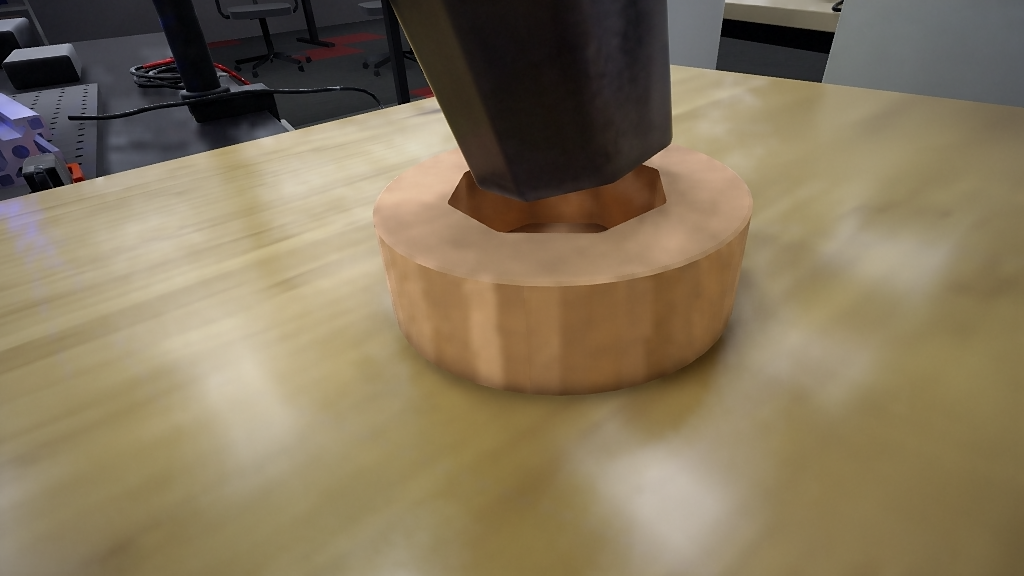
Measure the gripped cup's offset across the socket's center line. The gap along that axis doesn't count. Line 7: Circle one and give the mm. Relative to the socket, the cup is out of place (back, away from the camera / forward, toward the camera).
Back, away from the camera, 2.9 mm
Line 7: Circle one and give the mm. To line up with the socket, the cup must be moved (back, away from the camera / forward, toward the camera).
Forward, toward the camera, 2.9 mm
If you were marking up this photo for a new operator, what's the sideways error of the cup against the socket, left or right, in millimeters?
Right, 4.4 mm
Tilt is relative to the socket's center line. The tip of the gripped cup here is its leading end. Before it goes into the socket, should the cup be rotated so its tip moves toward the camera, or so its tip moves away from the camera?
It should be rotated so its tip moves toward the camera.
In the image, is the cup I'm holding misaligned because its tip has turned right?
Yes
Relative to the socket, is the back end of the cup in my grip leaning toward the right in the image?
No
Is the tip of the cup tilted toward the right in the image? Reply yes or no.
yes
